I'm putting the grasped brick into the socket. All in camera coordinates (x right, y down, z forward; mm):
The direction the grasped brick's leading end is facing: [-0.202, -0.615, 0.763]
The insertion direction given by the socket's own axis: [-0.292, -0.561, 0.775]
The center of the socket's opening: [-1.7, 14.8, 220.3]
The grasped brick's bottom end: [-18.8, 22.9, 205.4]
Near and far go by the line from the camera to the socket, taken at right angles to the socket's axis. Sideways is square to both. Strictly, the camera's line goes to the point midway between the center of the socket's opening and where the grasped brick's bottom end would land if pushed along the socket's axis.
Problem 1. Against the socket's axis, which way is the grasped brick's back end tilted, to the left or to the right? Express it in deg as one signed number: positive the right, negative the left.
-6
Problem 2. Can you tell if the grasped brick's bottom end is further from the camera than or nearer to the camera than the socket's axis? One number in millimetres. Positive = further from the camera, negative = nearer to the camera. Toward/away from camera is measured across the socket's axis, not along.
-7.6
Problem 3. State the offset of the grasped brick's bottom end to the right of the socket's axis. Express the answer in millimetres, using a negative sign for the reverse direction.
-20.0
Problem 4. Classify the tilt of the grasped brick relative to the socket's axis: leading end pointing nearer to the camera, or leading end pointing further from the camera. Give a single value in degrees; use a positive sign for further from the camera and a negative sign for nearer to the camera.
-1
